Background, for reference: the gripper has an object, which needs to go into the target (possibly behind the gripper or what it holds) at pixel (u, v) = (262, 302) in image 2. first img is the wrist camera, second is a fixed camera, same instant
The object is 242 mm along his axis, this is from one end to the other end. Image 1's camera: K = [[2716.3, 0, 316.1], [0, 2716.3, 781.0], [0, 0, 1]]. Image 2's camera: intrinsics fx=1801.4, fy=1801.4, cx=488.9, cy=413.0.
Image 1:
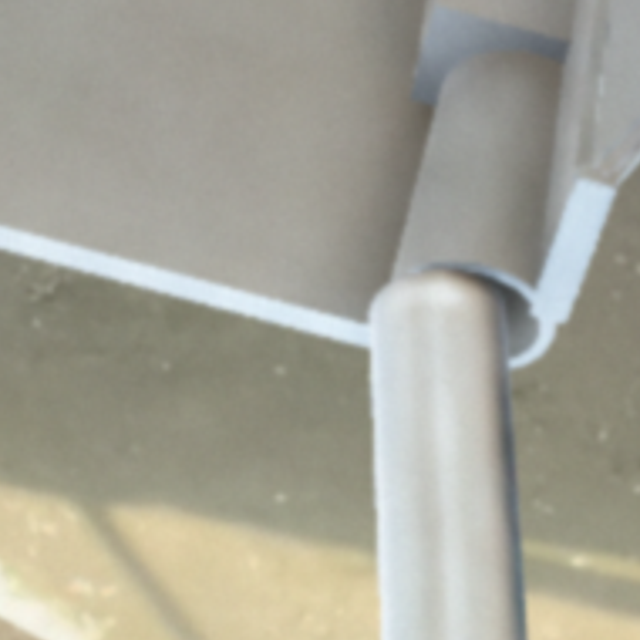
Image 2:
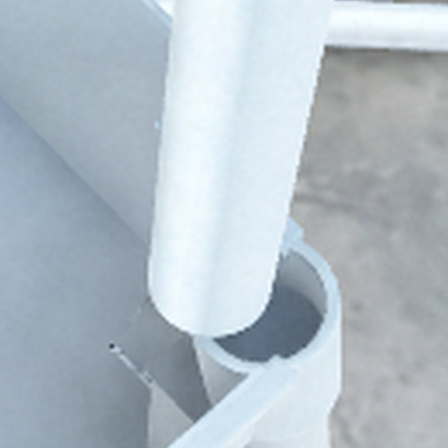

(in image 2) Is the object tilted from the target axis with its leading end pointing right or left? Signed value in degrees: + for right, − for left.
-10
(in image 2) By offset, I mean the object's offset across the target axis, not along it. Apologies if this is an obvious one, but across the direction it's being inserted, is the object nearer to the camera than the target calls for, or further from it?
further
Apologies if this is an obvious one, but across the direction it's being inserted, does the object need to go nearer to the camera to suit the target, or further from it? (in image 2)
nearer
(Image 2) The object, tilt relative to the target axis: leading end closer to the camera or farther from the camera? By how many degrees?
Closer, 9°
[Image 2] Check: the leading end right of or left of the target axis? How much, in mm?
Left, 5.8 mm
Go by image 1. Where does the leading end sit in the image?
(437, 310)
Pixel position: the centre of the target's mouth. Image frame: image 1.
(470, 318)
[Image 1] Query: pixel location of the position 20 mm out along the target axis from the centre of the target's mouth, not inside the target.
(433, 468)
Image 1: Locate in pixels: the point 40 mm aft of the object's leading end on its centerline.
(454, 635)
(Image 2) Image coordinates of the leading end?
(209, 284)
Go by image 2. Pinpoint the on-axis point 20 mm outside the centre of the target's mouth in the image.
(254, 242)
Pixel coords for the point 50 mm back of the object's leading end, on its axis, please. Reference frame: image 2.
(250, 16)
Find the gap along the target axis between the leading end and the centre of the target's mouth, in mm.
3.9 mm
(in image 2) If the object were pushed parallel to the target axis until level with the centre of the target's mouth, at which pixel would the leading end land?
(211, 294)
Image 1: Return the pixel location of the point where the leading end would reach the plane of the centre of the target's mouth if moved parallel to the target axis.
(444, 281)
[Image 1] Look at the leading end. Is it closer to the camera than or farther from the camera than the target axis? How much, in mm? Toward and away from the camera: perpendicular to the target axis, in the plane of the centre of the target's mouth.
Closer, 5.0 mm
